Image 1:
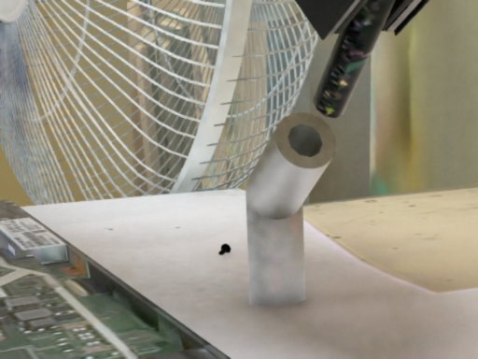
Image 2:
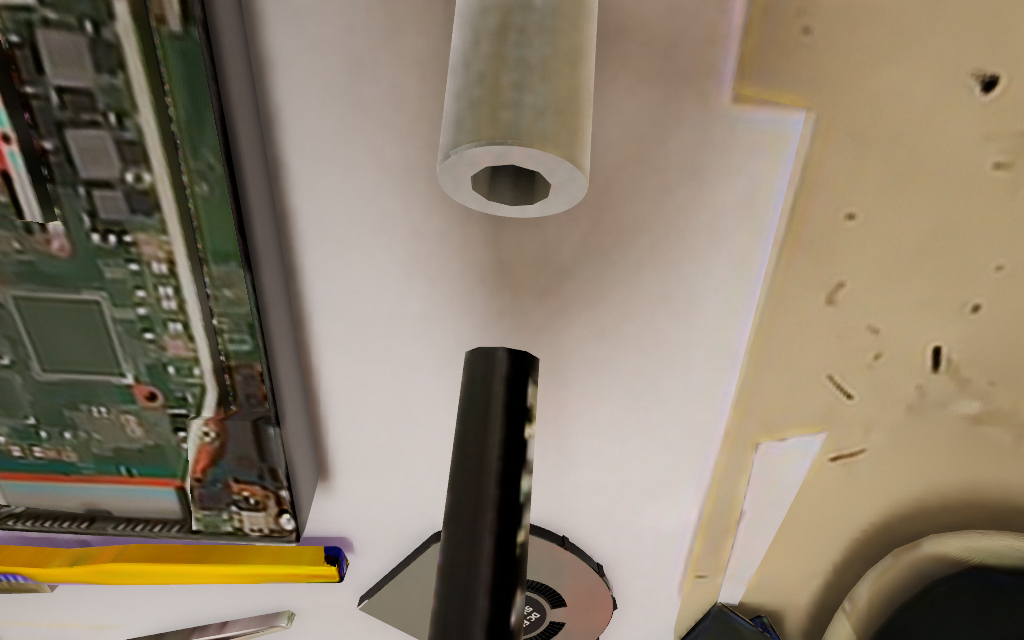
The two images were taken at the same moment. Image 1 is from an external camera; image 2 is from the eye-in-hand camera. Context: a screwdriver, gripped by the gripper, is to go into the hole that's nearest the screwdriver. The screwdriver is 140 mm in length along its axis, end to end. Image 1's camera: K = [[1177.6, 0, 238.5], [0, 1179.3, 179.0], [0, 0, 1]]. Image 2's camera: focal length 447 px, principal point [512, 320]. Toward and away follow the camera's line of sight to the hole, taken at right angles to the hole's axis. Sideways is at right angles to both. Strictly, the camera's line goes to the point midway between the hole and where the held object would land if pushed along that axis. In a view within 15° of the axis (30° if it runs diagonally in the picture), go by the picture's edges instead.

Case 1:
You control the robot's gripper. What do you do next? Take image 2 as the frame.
Tilt the screwdriver's rear end 6° to the far side, pivoting on its leading end. Move the screwdriver 1 mm left. Then push it straight in.
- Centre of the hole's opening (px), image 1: [305, 140]
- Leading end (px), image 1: [328, 104]
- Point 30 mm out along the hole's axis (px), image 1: [333, 93]
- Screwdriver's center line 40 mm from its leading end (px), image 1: [365, 19]
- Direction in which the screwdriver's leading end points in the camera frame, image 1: [-0.19, 0.52, 0.83]
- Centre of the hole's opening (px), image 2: [512, 187]
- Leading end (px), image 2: [503, 356]
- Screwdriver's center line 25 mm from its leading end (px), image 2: [482, 578]
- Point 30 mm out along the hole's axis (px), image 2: [493, 413]
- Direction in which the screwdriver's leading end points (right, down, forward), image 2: [0.09, -0.96, 0.28]
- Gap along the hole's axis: 23 mm
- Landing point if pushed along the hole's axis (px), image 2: [517, 187]
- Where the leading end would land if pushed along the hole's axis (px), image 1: [307, 139]

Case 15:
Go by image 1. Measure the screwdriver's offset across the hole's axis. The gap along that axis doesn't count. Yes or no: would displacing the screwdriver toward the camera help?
Yes

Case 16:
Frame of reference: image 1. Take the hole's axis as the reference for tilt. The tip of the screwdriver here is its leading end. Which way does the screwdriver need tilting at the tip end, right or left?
Left

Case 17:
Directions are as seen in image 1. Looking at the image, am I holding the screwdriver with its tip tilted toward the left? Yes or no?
No
